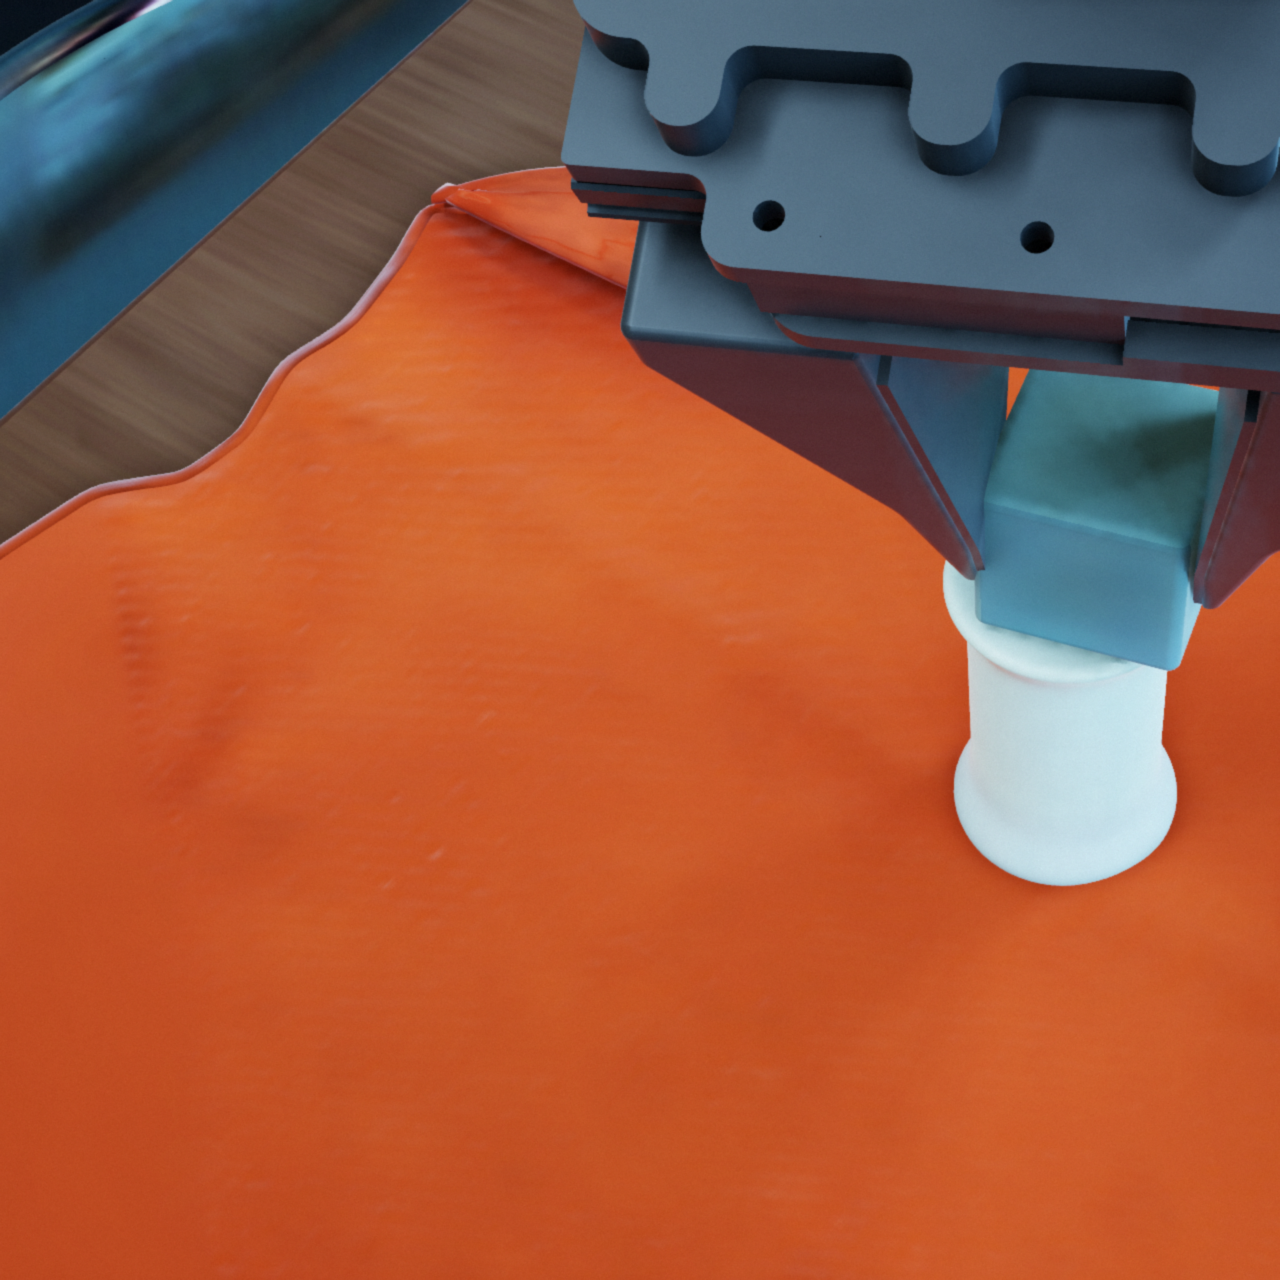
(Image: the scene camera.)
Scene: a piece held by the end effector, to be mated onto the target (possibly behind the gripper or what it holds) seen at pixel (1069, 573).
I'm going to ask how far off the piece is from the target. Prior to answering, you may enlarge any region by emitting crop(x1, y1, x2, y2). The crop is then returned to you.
crop(710, 250, 1280, 820)
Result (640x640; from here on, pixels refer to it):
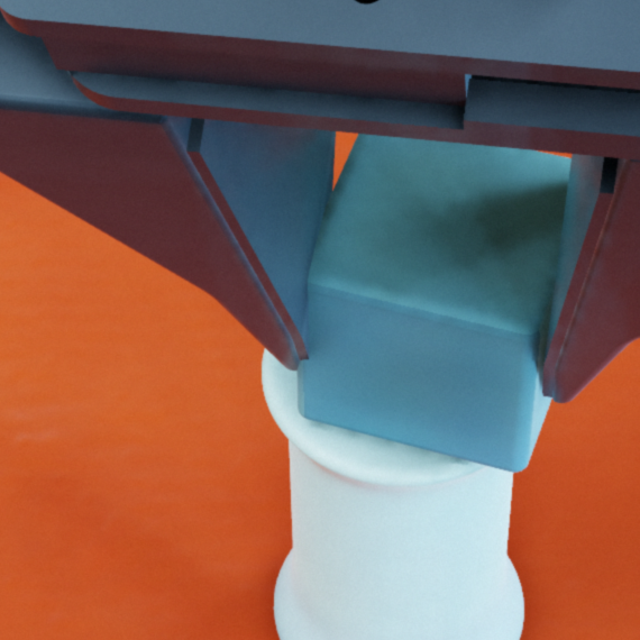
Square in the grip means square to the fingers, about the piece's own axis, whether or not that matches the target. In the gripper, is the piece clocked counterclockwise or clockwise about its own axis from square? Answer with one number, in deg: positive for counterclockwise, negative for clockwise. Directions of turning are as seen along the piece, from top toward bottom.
-9
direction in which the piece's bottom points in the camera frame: [0.13, 0.60, 0.79]
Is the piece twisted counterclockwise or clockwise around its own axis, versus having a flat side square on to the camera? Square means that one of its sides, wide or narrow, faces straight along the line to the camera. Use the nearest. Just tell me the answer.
clockwise
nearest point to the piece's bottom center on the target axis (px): (403, 359)
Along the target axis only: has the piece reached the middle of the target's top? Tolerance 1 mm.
yes
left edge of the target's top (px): (260, 358)
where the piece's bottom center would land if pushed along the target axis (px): (440, 368)
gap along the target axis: 0.5 mm
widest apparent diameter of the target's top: 285 px
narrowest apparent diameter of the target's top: 223 px
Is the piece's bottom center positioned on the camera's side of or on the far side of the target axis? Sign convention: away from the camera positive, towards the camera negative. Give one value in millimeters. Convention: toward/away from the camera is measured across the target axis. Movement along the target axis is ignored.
-0.5
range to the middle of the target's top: 27.1 cm
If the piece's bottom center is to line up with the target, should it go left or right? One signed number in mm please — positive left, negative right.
3.9
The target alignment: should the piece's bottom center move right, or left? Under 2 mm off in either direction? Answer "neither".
left
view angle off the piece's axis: 38°
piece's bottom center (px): (441, 365)
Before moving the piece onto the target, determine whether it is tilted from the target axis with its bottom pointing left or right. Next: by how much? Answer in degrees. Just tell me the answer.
0°
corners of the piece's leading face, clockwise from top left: (364, 257), (586, 309), (524, 481), (293, 421)
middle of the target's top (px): (403, 362)
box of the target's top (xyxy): [261, 254, 546, 478]
